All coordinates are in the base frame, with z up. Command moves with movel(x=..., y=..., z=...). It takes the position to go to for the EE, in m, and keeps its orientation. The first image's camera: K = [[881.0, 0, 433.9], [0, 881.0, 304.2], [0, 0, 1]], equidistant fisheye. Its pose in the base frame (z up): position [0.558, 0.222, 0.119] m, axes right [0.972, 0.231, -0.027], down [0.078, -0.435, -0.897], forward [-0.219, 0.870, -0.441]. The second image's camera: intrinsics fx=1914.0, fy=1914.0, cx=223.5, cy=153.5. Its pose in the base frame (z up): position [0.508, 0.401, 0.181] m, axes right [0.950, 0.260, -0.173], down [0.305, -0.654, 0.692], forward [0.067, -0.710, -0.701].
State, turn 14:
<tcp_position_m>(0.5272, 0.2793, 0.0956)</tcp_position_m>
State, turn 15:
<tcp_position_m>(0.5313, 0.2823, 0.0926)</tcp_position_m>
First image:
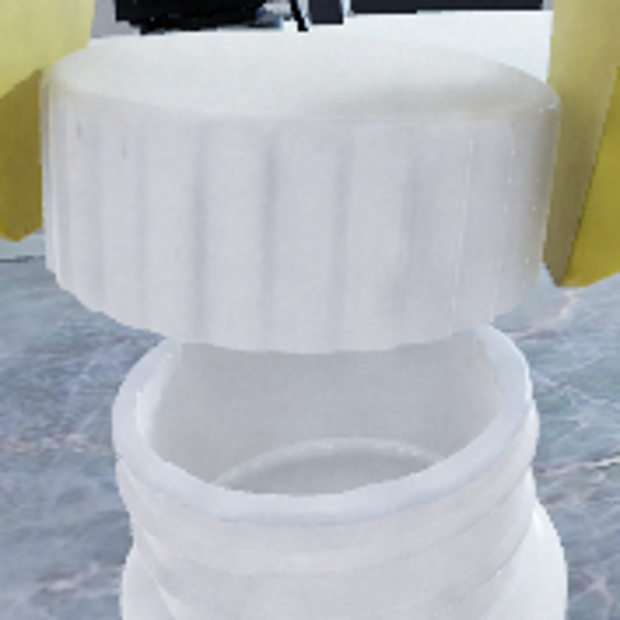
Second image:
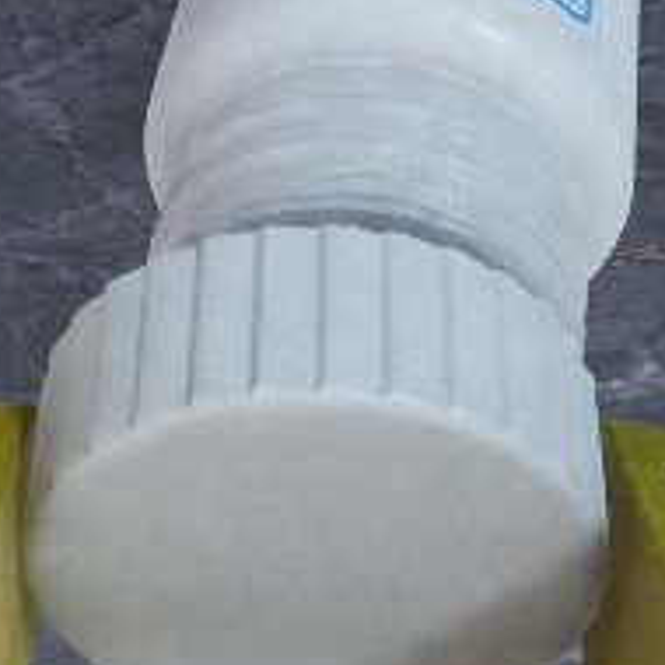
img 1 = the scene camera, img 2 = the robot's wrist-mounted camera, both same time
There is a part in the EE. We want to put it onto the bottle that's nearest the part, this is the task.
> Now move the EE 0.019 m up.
movel(x=0.5313, y=0.2823, z=0.1116)
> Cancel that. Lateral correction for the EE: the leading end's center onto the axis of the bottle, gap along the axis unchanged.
movel(x=0.5344, y=0.2774, z=0.0926)
